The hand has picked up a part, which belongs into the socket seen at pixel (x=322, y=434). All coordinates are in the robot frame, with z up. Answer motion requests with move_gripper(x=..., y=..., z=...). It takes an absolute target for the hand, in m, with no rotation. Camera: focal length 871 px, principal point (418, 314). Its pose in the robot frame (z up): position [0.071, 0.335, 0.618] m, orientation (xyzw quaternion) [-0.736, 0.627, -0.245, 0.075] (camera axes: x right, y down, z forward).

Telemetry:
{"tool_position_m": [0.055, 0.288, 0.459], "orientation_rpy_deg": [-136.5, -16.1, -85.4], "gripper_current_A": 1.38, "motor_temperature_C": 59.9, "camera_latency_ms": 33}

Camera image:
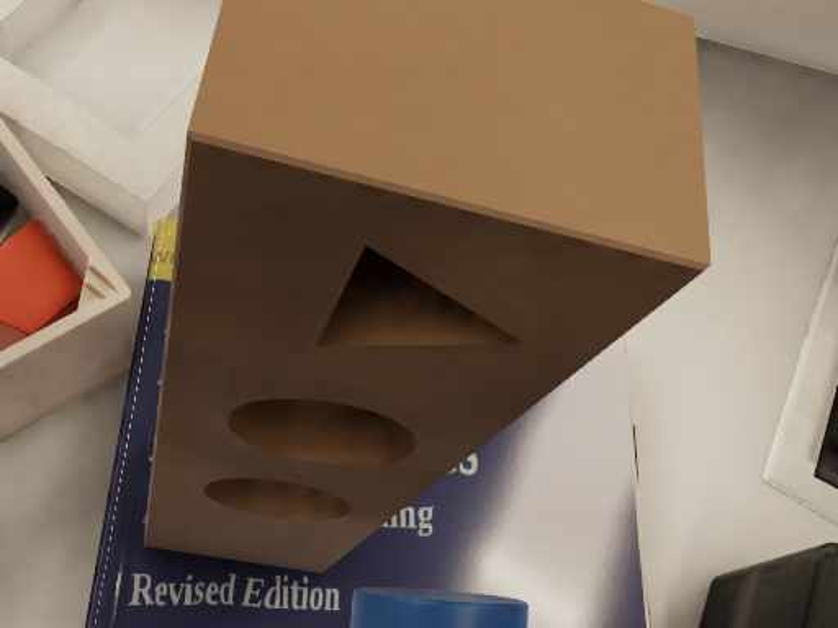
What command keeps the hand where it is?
move_gripper(x=0.055, y=0.288, z=0.459)
